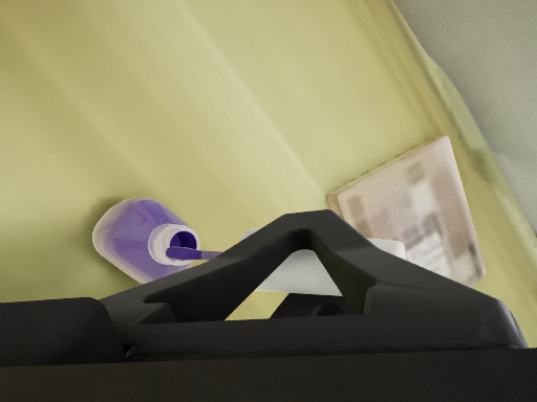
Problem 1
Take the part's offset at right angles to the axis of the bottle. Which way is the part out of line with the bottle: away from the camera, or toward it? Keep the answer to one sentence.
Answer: It is out of line toward the camera.

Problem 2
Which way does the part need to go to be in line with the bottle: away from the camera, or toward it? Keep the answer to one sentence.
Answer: It needs to go away from the camera.

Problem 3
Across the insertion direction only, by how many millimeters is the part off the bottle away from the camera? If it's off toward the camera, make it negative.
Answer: -6 mm

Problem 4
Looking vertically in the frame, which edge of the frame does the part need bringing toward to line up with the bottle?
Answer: The top edge

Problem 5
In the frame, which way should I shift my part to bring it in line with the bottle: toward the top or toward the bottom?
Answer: top

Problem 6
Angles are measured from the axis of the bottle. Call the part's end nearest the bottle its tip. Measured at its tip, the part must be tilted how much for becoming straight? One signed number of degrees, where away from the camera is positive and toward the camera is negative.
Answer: +31°

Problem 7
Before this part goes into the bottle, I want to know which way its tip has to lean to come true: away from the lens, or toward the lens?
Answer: Away from the lens
